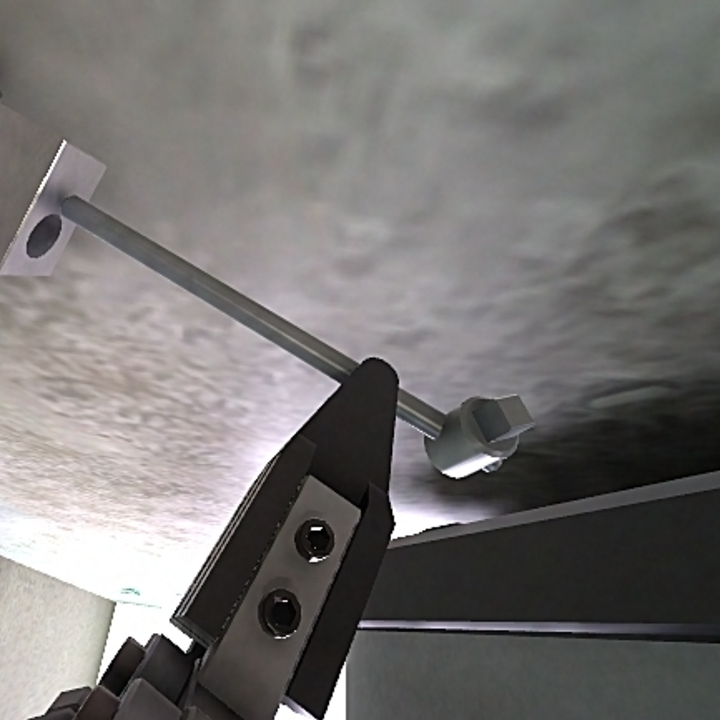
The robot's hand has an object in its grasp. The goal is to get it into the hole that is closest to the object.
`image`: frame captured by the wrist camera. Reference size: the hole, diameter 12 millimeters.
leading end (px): (66, 203)
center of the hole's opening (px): (44, 236)
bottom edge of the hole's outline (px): (31, 258)
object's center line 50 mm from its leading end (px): (245, 310)
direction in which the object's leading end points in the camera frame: [-0.85, -0.50, 0.12]
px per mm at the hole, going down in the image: 4.3
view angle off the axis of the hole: 62 deg
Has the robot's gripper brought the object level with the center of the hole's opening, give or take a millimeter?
yes
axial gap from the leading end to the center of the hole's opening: 0.4 mm
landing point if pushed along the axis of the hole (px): (64, 203)
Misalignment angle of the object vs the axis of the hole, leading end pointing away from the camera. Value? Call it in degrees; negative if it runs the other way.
5
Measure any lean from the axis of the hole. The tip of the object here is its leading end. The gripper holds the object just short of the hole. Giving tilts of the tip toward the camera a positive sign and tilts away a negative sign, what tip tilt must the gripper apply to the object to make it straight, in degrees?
+5°
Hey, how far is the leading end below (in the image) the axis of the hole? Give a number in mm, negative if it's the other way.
-9.2
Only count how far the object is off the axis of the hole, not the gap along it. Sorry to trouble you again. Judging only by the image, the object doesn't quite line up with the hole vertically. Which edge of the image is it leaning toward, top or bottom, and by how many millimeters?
Top, 9.2 mm
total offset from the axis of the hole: 9.2 mm
